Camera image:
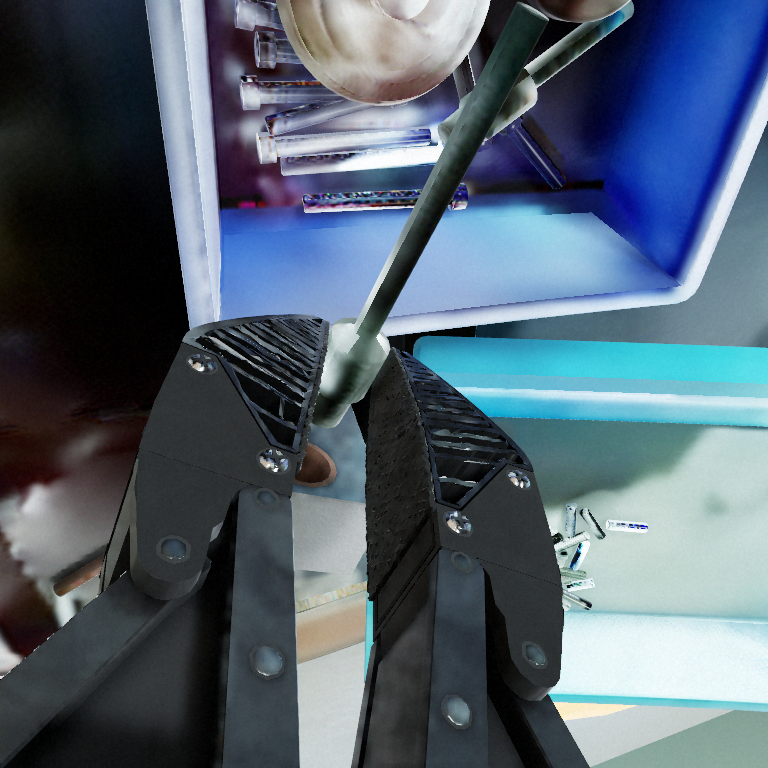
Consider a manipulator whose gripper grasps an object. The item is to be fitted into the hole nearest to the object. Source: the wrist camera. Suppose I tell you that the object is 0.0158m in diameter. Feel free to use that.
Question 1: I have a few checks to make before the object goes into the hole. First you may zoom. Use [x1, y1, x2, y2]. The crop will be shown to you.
[180, 170, 520, 510]
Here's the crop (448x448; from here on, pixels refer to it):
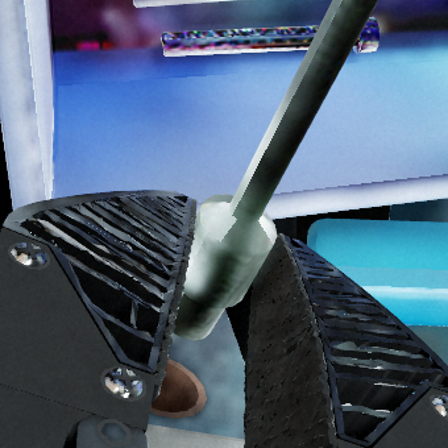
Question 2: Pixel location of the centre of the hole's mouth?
(159, 384)
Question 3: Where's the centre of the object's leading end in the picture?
(187, 319)
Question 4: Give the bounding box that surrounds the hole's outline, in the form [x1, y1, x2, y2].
[119, 357, 198, 412]
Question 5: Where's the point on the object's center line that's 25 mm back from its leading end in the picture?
(229, 240)
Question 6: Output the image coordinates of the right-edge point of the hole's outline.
(198, 401)
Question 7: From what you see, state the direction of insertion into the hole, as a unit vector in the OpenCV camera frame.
[-0.40, 0.81, 0.42]
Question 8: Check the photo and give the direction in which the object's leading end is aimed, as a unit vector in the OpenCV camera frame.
[-0.39, 0.65, 0.65]
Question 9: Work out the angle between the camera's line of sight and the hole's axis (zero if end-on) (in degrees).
55°
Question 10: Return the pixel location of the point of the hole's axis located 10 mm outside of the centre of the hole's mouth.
(175, 350)
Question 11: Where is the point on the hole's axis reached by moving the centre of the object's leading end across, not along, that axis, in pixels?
(191, 313)
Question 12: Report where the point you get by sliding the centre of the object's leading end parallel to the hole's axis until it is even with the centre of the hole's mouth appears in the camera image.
(155, 391)
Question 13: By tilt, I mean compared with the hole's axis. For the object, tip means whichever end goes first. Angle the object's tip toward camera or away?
toward
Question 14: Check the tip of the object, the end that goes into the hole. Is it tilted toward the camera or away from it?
Away from it
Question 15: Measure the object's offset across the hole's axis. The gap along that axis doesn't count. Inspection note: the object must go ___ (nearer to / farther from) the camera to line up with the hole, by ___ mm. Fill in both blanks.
Farther from, 3.3 mm
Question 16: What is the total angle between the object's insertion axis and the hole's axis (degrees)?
16°
